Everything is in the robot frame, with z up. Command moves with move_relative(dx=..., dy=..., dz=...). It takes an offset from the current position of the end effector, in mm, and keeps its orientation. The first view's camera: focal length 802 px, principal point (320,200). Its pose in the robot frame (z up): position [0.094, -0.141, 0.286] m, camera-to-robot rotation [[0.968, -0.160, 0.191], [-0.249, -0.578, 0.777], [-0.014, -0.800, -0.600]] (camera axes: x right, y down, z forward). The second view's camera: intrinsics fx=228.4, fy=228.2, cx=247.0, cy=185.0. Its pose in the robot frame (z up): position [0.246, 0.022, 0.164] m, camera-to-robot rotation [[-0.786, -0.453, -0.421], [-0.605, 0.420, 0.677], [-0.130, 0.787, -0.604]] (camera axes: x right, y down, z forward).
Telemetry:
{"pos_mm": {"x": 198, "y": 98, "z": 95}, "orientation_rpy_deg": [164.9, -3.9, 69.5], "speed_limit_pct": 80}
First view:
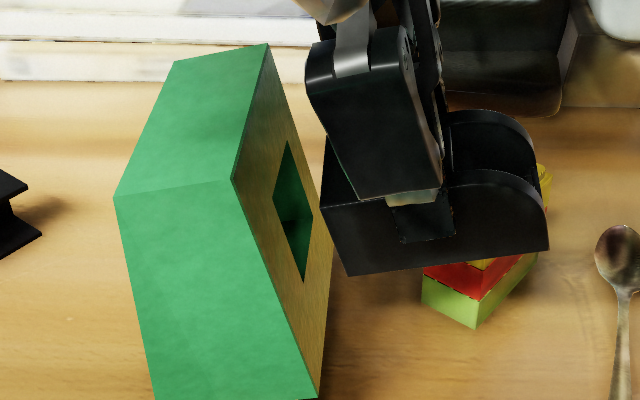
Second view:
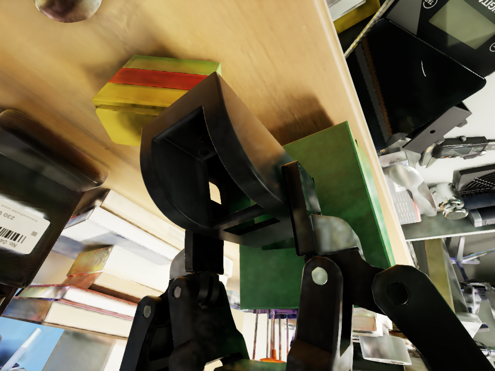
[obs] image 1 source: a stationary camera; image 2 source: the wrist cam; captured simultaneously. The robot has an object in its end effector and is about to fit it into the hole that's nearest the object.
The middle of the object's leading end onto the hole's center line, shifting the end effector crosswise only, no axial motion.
move_relative(dx=0, dy=1, dz=0)

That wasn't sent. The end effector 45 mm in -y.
move_relative(dx=0, dy=-45, dz=0)
